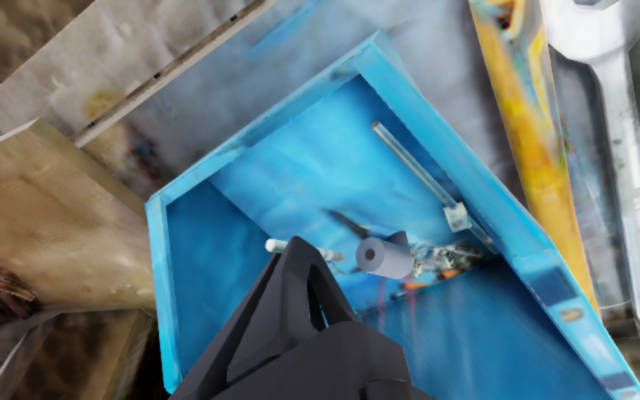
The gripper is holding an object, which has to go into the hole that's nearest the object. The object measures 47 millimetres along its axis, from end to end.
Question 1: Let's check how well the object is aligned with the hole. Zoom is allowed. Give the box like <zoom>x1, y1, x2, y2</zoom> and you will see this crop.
<zoom>290, 200, 390, 300</zoom>
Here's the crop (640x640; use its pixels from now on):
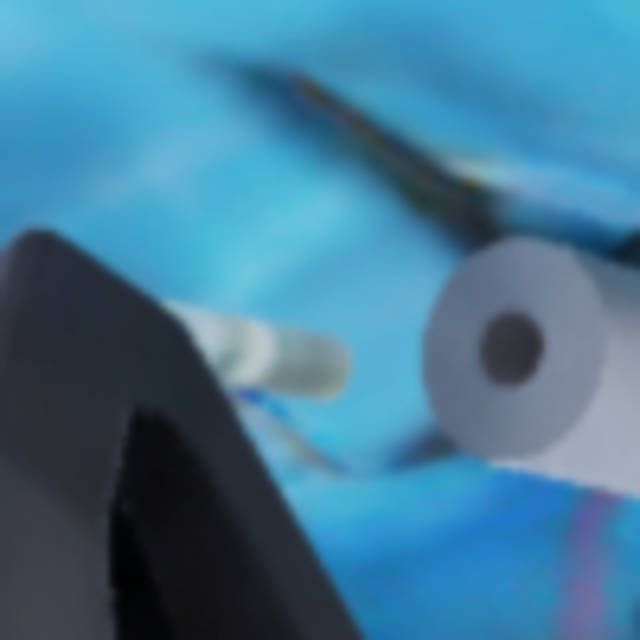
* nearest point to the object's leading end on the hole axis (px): (318, 294)
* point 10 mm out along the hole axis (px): (438, 328)
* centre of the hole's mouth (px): (511, 348)
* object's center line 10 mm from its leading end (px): (243, 353)
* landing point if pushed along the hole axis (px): (521, 417)
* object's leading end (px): (327, 367)
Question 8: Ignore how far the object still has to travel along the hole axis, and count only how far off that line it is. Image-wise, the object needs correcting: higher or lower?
Higher
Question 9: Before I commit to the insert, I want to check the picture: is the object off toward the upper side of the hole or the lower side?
It's off toward the lower side in the picture.
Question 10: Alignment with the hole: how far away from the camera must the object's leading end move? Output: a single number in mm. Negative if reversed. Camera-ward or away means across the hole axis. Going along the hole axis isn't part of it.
2.6
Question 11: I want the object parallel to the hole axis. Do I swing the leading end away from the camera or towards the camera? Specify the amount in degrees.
towards, 2.8°
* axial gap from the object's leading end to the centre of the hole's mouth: 25.2 mm
